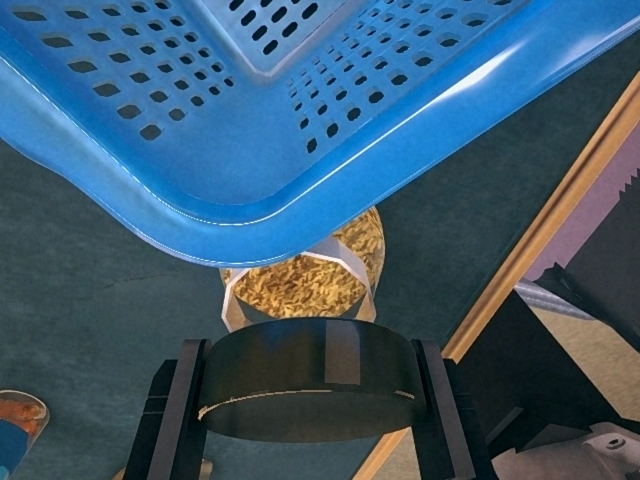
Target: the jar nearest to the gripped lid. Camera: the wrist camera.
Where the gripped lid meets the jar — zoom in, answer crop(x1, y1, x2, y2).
crop(110, 140, 450, 480)
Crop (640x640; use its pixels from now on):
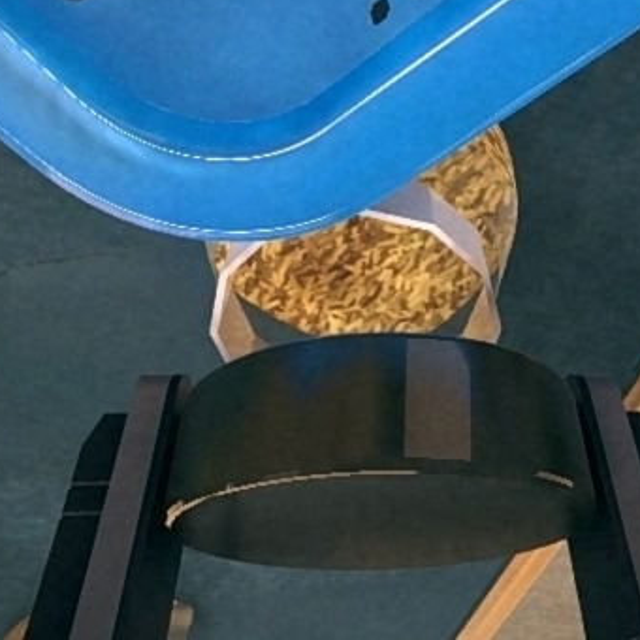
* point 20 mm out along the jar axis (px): (353, 412)
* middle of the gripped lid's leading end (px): (380, 417)
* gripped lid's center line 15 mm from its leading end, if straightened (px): (380, 499)
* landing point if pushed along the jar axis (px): (380, 329)
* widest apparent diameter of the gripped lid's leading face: 388 px
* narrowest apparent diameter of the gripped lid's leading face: 144 px
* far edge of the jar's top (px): (356, 429)
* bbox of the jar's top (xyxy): [211, 209, 500, 428]
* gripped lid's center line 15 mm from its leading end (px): (381, 514)
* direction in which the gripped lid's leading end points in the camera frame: [-0.03, -0.77, 0.64]
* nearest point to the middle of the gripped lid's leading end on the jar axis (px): (353, 419)
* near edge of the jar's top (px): (357, 208)

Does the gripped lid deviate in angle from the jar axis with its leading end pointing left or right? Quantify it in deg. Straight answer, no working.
left, 1 degree

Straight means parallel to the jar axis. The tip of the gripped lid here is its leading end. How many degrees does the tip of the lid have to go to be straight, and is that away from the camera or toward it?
20°, away from the camera

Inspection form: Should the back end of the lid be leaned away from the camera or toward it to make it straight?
The back end should be leaned 20° toward the camera.

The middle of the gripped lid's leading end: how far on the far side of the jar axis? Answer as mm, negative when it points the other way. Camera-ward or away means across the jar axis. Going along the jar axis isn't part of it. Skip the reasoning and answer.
-0.5
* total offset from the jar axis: 4.7 mm
